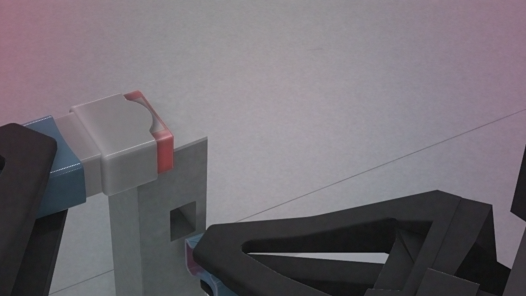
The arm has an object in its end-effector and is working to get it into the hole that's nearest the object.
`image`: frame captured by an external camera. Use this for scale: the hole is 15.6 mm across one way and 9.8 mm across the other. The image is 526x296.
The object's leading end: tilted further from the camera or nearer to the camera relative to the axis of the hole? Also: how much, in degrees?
4° further
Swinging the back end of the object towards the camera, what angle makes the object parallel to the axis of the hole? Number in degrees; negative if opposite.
-4
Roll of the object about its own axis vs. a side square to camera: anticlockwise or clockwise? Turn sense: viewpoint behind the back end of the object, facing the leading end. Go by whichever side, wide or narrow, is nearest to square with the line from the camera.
Clockwise
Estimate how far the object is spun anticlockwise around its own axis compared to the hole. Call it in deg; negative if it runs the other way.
0
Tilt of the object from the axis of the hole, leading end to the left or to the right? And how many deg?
1° right
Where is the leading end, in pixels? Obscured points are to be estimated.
(196, 247)
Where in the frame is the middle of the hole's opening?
(183, 221)
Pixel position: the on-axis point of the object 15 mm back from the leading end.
(218, 278)
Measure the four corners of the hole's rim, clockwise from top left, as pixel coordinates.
(169, 210), (196, 200), (195, 231), (170, 242)
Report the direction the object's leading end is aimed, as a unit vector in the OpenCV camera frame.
[-0.49, -0.58, 0.65]
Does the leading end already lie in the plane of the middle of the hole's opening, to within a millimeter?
No
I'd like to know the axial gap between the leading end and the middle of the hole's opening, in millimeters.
11.4
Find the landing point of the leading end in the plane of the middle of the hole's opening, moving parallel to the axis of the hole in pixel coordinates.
(180, 225)
